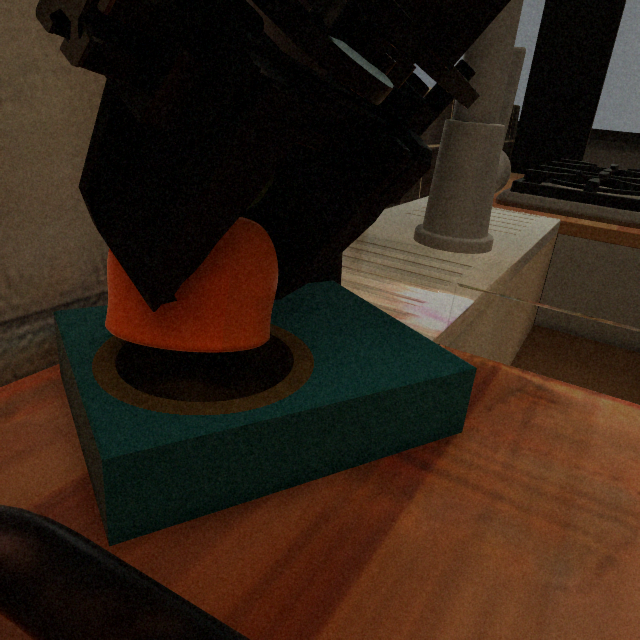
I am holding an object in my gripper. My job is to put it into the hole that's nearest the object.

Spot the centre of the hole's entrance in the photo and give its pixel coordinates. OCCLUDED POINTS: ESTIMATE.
(207, 355)
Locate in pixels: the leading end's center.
(190, 331)
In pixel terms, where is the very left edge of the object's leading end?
(105, 325)
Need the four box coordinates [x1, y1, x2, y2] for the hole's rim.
[115, 320, 293, 401]
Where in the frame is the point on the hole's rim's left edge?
(114, 357)
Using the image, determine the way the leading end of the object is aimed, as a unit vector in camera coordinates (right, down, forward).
[-0.13, 0.98, 0.18]
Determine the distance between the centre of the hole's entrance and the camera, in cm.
13.1 cm
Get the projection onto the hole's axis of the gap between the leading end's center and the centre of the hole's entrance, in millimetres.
6.9
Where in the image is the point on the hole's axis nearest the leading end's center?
(207, 329)
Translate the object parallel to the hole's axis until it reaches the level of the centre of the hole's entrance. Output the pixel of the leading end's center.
(190, 358)
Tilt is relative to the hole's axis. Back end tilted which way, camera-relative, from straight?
Away from the camera.
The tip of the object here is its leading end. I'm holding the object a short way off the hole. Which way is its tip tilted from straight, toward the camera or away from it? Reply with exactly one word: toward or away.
toward
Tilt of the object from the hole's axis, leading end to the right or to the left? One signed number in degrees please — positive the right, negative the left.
-5
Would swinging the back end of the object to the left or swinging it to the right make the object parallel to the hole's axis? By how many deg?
5° left
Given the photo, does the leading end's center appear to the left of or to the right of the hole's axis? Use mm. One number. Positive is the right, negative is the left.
-3.9
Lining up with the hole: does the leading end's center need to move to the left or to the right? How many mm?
3.9 mm right
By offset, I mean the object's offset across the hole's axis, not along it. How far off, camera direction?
1.4 mm too close to the camera.
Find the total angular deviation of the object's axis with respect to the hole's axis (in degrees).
13
